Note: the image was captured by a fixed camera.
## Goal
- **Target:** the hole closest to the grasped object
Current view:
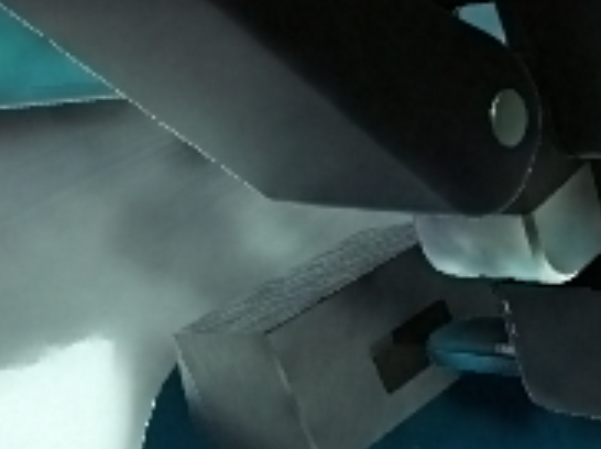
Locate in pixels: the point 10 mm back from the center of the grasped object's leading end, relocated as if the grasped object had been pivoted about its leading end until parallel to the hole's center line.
(482, 337)
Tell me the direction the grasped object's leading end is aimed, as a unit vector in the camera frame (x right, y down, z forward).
[-0.74, 0.04, 0.67]
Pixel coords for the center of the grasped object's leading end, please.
(437, 338)
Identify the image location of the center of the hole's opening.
(416, 345)
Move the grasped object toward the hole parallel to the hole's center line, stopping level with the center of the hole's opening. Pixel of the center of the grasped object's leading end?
(424, 338)
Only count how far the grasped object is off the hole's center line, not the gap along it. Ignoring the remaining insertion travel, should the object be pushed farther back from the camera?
No.
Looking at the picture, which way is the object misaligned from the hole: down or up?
Up
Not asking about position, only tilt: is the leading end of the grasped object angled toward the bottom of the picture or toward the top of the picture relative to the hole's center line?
Up
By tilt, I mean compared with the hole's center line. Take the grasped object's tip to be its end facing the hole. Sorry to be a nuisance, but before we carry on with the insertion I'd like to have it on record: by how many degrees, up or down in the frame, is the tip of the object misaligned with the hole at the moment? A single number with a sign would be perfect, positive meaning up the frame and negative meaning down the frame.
+4°
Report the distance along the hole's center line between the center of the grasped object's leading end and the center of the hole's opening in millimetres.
2.9 mm
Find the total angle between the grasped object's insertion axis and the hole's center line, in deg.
6
